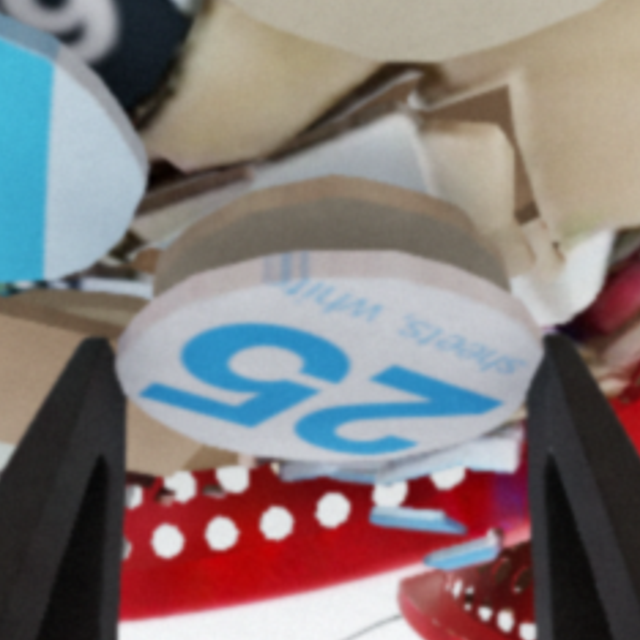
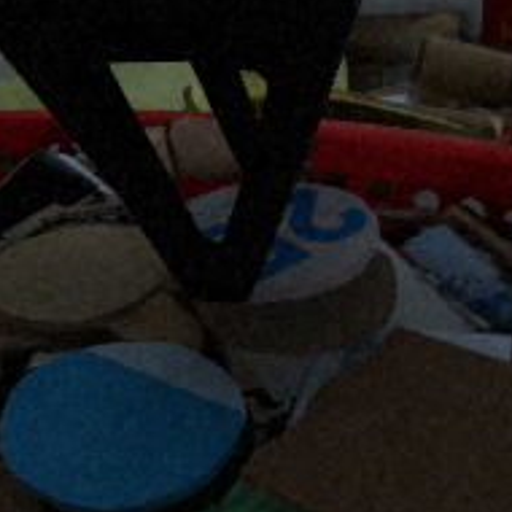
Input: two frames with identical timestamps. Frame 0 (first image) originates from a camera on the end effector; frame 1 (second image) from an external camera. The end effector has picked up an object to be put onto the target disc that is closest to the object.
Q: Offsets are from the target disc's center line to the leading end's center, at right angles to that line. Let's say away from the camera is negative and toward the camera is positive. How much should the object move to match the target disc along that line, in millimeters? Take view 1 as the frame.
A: -6.7 mm
